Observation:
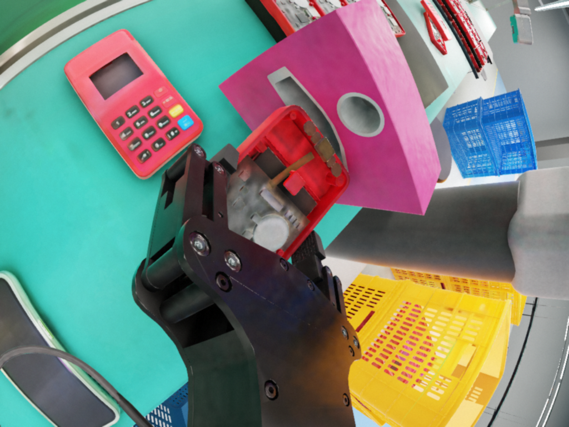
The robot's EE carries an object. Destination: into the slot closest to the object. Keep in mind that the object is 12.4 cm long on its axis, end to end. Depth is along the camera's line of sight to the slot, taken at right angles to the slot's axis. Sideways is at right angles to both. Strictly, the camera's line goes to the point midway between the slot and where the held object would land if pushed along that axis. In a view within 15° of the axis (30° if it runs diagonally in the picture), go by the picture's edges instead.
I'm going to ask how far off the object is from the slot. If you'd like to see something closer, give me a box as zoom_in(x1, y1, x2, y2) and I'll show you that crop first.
zoom_in(210, 0, 490, 280)
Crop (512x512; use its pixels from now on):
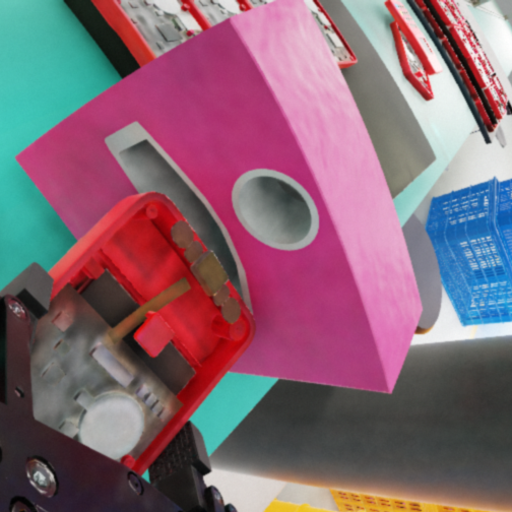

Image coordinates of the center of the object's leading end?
(207, 260)

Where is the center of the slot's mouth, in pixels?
(191, 226)

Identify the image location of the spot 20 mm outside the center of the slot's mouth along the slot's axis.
(155, 263)

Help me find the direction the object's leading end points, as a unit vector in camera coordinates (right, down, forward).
[0.64, -0.76, 0.12]

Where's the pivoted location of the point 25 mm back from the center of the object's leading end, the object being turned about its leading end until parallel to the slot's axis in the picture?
(162, 313)

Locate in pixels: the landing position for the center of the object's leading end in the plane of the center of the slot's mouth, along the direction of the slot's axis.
(217, 249)

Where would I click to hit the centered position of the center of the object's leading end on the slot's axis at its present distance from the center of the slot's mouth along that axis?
(180, 237)

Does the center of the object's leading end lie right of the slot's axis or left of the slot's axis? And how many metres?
0.011 m right

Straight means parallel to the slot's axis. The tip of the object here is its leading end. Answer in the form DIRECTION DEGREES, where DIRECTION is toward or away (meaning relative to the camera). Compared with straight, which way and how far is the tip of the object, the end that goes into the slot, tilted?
toward 13
